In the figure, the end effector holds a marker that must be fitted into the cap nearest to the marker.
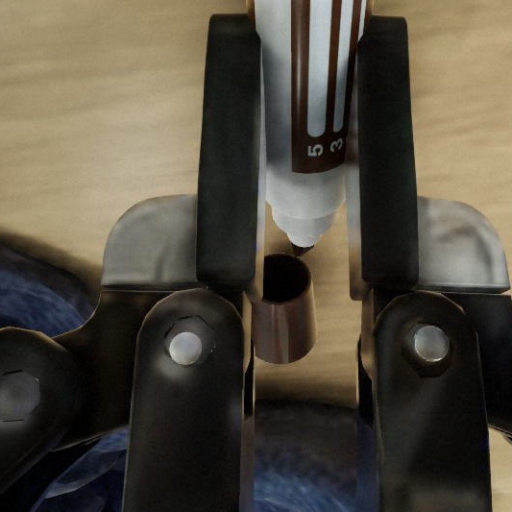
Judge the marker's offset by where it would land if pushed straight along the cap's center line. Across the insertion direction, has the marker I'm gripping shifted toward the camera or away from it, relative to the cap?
It has shifted toward the camera.
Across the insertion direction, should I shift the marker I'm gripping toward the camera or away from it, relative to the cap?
I should shift it away from the camera.
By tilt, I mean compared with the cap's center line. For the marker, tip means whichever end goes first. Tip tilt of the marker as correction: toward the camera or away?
As correction, the tip should be tilted 3° toward the camera.
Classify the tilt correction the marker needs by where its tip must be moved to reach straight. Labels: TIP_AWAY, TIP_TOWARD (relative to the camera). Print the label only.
TIP_TOWARD
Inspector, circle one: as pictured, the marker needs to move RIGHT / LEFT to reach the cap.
Left
